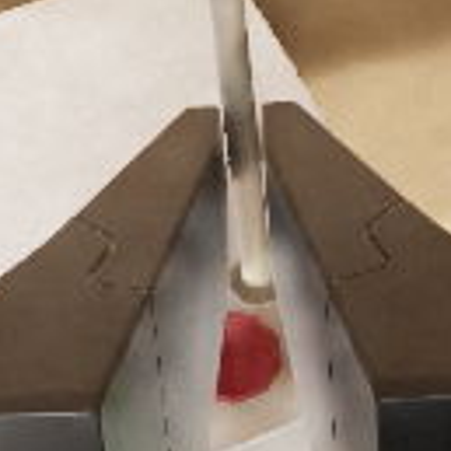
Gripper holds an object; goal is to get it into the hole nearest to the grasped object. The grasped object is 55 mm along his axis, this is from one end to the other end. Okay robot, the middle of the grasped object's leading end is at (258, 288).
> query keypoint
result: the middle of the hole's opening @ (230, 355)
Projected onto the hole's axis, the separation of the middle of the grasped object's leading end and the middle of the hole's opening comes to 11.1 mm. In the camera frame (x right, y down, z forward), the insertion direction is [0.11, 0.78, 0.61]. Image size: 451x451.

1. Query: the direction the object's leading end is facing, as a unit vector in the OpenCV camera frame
[0.11, 0.79, 0.60]
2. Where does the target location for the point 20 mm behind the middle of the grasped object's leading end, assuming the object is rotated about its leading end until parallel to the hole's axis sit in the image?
(246, 183)
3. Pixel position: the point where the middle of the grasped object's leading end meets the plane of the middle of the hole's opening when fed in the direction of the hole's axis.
(264, 341)
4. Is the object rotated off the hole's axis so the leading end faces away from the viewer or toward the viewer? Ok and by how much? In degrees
toward, 0.5°
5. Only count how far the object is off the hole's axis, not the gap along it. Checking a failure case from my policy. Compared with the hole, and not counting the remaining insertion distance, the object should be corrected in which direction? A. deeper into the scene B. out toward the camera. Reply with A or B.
B
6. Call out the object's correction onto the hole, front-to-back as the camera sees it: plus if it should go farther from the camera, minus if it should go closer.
-1 mm
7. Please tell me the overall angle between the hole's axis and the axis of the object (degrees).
0.6°
